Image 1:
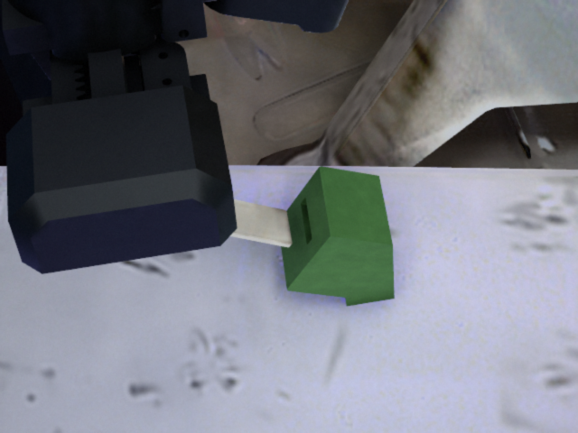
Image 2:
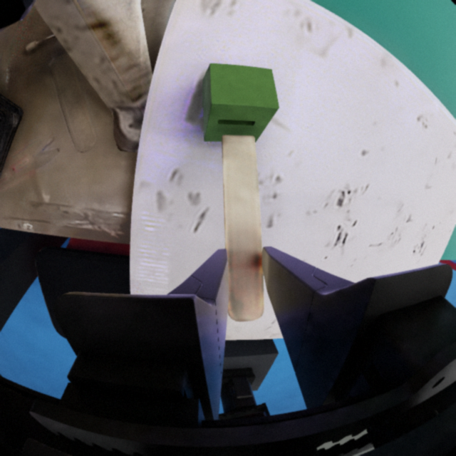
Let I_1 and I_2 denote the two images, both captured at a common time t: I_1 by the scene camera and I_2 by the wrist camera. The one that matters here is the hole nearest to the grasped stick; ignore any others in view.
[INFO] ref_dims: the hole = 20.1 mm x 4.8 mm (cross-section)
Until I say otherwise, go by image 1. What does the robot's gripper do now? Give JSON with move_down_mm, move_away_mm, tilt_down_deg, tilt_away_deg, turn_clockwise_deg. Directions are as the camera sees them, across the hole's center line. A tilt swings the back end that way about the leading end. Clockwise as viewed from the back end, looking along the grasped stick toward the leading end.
{"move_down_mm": -4.2, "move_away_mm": -3.1, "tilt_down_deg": 3, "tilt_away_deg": 1, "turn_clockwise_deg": 5}
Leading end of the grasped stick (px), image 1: (288, 228)
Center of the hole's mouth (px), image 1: (306, 220)
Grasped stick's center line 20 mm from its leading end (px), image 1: (243, 219)
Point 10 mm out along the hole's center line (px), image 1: (283, 217)
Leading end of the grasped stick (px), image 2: (238, 136)
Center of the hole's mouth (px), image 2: (236, 122)
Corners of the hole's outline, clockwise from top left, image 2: (218, 119), (255, 121), (253, 125), (216, 124)
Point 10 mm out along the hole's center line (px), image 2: (237, 138)
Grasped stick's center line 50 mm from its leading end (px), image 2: (243, 227)
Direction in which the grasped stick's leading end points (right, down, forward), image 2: [-0.04, -0.99, 0.14]
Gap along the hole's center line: 6 mm
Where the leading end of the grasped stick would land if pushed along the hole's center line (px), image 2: (237, 127)
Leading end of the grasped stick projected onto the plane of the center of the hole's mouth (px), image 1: (301, 230)
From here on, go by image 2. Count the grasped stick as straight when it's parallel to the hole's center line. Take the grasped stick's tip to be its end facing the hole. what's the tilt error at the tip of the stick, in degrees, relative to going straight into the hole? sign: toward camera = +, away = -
-3°
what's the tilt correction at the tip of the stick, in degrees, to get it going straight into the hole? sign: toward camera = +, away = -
+3°
